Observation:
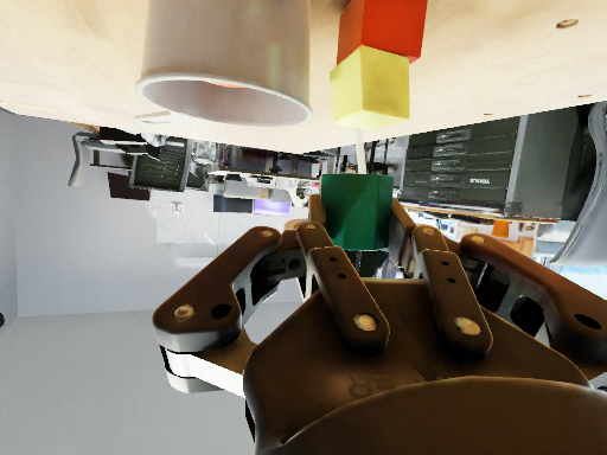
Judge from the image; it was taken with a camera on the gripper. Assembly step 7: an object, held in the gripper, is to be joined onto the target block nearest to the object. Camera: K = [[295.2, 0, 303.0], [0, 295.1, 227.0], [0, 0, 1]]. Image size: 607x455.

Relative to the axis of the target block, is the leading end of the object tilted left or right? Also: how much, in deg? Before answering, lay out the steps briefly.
Leading end at (355, 176)
30 mm back along its center line: (352, 231)
If it were straight, that would be at (349, 230)
The difference has a component of 3.1 px right
At about 1.83 px/mm, that's 3.1 / 1.83 = 1.7 mm
Its tail end leans asin(1.7 / 30) = 3° that way, so its leading end points left
=> left, 3 degrees
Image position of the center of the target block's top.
(368, 122)
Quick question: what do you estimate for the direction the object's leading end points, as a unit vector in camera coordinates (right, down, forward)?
[0.03, -0.99, -0.10]
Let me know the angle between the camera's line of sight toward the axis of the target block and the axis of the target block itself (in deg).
77 degrees
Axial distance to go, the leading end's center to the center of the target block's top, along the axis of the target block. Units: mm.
29.5 mm
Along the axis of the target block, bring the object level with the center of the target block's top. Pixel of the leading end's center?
(361, 119)
